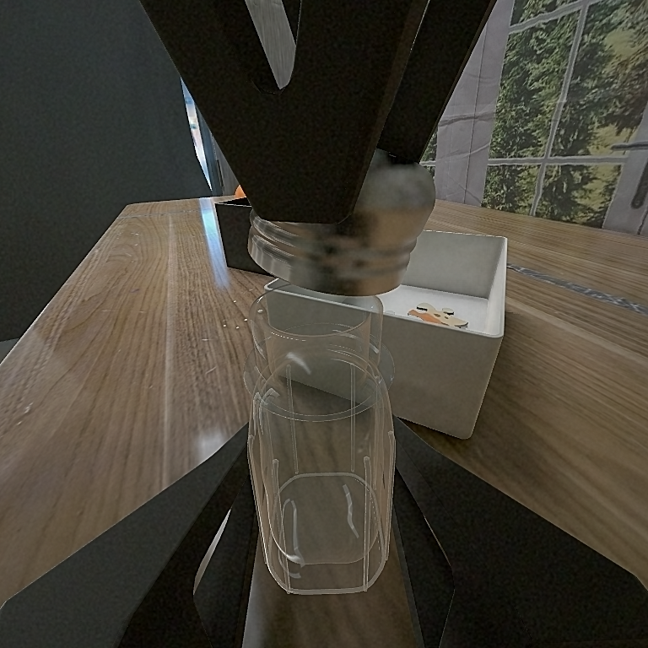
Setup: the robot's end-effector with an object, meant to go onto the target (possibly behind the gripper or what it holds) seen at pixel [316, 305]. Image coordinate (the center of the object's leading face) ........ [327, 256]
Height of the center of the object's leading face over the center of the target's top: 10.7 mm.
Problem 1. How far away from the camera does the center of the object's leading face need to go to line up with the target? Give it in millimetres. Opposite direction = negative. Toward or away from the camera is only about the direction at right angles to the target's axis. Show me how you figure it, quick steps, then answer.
Leading end at [327, 256], target at [316, 305]
Gap along the axis ≈ 10.7 mm
Pushed straight on, it lands at [328, 300]
Its miss has a component of 4.3 px further from the camera
Scale that way ≈ 1.96 px/mm
Offset = 4.3 / 1.96 = 2.2 mm
=> -2.2
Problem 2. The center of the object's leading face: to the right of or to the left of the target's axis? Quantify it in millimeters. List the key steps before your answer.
Leading end at [327, 256], target at [316, 305]
Gap along the axis ≈ 10.7 mm
Pushed straight on, it lands at [328, 300]
Its miss has a component of 12.7 px to the right
Scale that way ≈ 4.36 px/mm
Offset = 12.7 / 4.36 = 2.9 mm
=> right, 2.9 mm
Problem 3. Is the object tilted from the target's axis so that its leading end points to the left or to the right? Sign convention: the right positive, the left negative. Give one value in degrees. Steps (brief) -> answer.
Leading end at [327, 256]
10 mm back along its center line: [337, 208]
If it were straight, that would be at [326, 206]
The difference has a component of 10.9 px to the right
At about 5.08 px/mm, that's 10.9 / 5.08 = 2.1 mm
Its tail end leans asin(2.1 / 10) = 12° that way, so its leading end points to the left
=> -12
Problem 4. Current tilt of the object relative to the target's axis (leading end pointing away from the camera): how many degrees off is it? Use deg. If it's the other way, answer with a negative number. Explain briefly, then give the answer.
Leading end at [327, 256]
10 mm back along its center line: [337, 208]
If it were straight, that would be at [326, 206]
The difference has a component of 0.8 px nearer to the camera
At about 0.93 px/mm, that's 0.8 / 0.93 = 0.9 mm
Its tail end leans asin(0.9 / 10) = 5° that way, so its leading end points further from the camera
=> 5
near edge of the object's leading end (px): [329, 294]
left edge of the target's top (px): [249, 307]
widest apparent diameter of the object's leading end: 159 px
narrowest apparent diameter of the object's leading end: 62 px
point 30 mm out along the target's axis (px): [309, 153]
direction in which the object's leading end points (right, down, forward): [-0.19, 0.80, 0.57]
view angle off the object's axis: 68°
